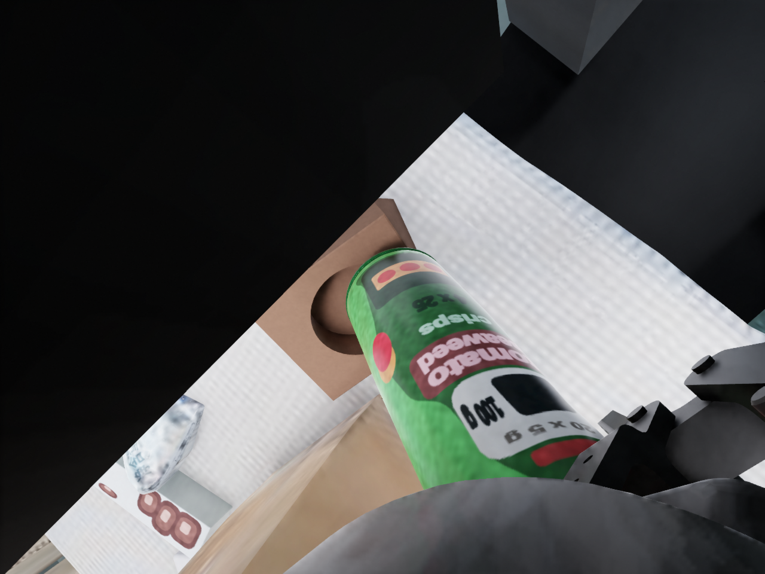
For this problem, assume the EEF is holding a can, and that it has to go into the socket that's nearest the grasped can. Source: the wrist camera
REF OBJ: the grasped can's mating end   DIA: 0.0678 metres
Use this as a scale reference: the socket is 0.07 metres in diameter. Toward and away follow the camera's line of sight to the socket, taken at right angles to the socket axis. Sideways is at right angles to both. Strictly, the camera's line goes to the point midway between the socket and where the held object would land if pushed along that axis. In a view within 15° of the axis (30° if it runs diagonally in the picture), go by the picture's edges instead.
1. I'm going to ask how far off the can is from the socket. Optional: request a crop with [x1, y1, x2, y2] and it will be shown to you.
[180, 124, 630, 574]
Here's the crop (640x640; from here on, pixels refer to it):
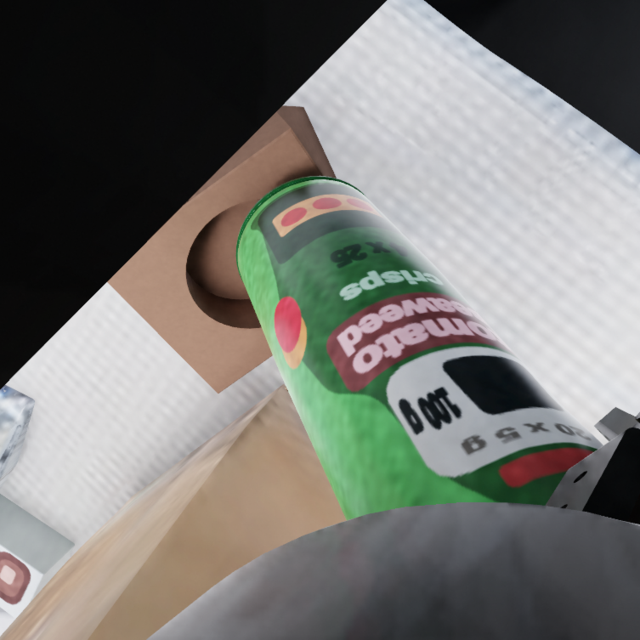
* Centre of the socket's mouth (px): (259, 266)
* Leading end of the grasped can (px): (308, 244)
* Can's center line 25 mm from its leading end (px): (324, 269)
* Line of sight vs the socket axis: 30°
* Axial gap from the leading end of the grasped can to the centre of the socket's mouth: 13.4 mm
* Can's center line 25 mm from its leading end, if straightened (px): (323, 269)
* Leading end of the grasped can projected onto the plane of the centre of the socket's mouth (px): (300, 232)
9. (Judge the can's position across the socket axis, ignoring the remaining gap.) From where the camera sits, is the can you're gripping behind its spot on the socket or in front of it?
In front
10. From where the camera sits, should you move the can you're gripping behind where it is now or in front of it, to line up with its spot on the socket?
Behind
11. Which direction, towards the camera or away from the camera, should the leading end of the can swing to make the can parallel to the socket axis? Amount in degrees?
0°
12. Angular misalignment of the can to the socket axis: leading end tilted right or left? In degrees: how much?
0°
